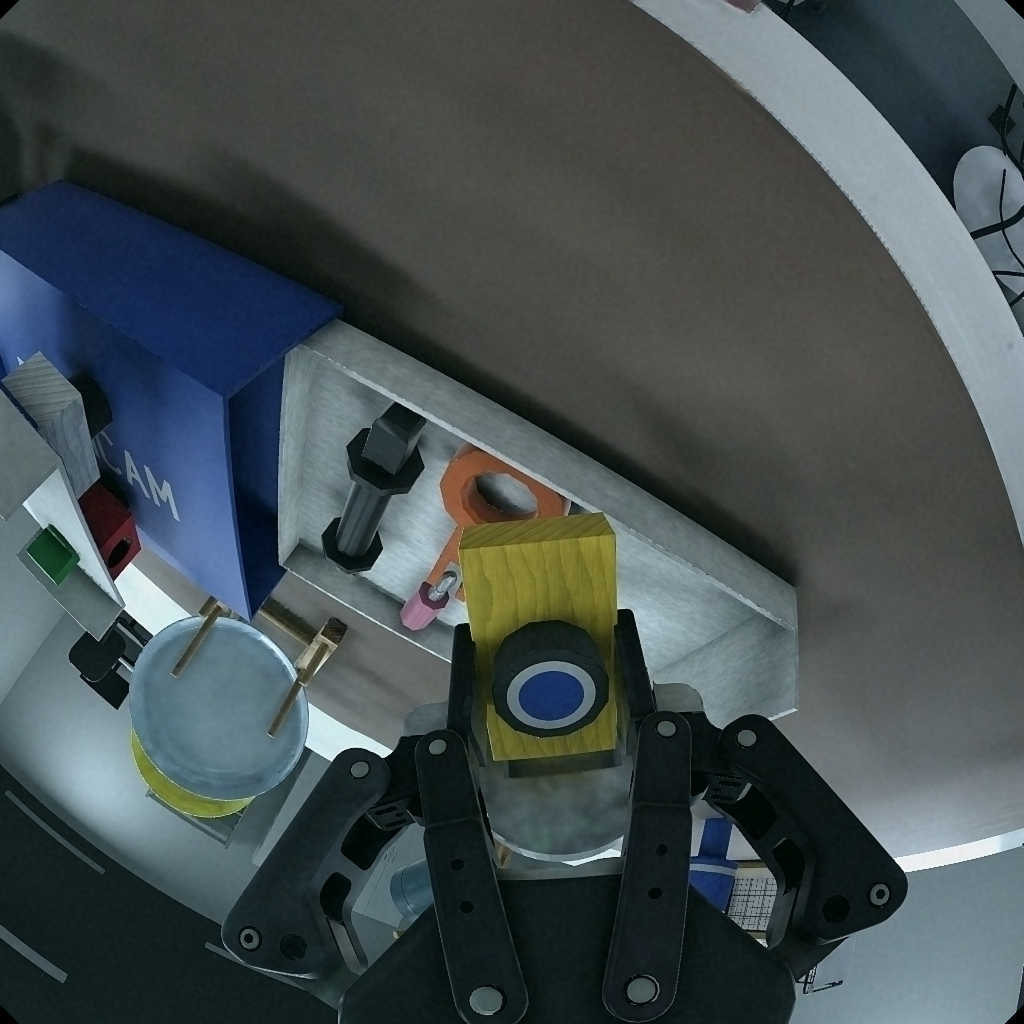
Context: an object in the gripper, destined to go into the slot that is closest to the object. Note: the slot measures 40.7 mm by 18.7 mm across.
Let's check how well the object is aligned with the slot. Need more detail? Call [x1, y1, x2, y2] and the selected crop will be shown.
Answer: [340, 480, 770, 910]
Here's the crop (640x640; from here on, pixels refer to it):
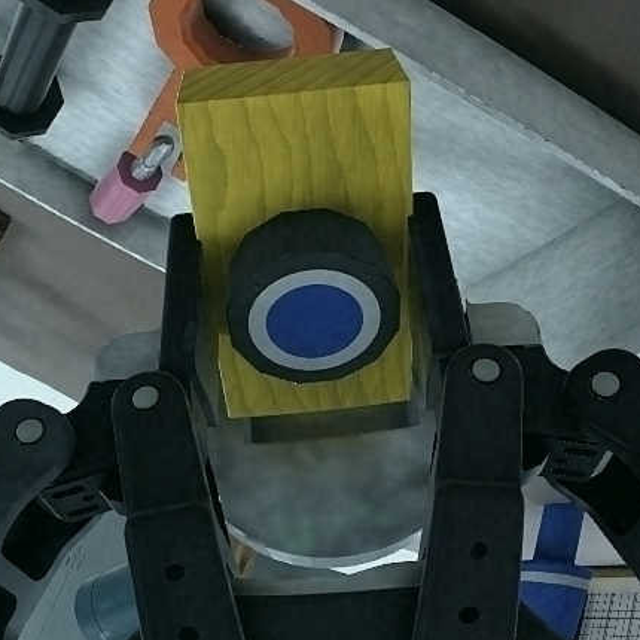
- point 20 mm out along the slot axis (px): [327, 370]

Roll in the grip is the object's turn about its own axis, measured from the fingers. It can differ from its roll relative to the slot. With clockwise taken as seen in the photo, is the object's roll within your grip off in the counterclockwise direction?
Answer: Yes
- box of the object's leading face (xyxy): [228, 348, 410, 419]
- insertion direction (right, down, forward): [0.10, 0.73, 0.68]

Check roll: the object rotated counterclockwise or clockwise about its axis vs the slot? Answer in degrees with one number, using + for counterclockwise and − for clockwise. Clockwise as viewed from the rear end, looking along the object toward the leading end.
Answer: 0
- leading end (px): [317, 384]
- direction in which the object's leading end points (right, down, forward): [0.10, 0.95, 0.31]
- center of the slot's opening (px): [328, 400]

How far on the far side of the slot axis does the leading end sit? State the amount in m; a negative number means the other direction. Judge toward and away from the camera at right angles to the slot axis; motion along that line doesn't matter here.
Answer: 0.0019

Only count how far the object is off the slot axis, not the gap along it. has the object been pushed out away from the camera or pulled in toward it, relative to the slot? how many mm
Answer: pushed out away from the camera, 1.9 mm

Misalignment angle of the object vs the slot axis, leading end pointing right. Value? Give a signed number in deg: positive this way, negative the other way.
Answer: 0

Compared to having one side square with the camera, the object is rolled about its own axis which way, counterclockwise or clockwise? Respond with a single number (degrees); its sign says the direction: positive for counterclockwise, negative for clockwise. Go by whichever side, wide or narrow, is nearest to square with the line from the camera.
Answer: 1

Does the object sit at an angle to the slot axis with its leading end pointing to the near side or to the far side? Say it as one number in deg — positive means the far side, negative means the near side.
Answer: -25

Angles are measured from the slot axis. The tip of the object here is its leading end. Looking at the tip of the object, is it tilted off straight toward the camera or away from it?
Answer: Toward
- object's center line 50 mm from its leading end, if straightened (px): [308, 284]
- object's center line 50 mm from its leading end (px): [301, 199]
